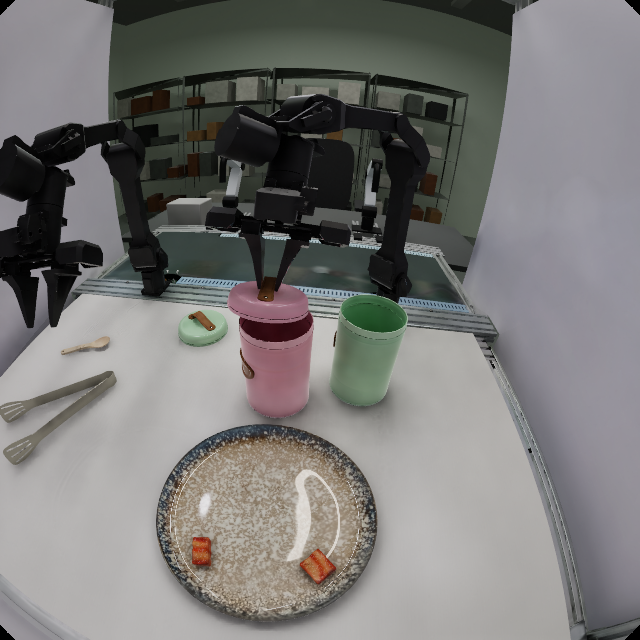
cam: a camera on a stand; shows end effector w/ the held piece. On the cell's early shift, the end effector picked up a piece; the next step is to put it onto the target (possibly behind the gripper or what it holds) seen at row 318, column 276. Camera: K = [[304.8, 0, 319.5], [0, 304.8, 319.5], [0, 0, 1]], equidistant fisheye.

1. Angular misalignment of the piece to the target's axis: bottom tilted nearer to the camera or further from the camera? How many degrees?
12° nearer
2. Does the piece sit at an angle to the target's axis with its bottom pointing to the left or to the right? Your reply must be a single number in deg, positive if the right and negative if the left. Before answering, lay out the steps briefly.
Bottom at (267, 306)
30 mm back along its center line: (270, 285)
If it were straight, that would be at (267, 287)
The difference has a component of 2.6 px to the right
At about 0.75 px/mm, that's 2.6 / 0.75 = 3.5 mm
Its back end leans asin(3.5 / 30) = 7° that way, so its bottom points to the left
Final answer: -7
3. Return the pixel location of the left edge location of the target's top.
(238, 319)
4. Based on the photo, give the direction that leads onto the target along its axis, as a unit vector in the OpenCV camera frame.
[-0.08, 0.81, 0.58]
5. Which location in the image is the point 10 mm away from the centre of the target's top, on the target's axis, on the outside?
(276, 312)
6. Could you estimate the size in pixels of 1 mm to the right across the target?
0.7
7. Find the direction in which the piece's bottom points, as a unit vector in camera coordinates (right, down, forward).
[-0.16, 0.91, 0.37]
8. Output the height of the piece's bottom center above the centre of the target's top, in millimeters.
14.7
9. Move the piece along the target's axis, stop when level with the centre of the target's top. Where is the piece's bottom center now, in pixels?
(268, 315)
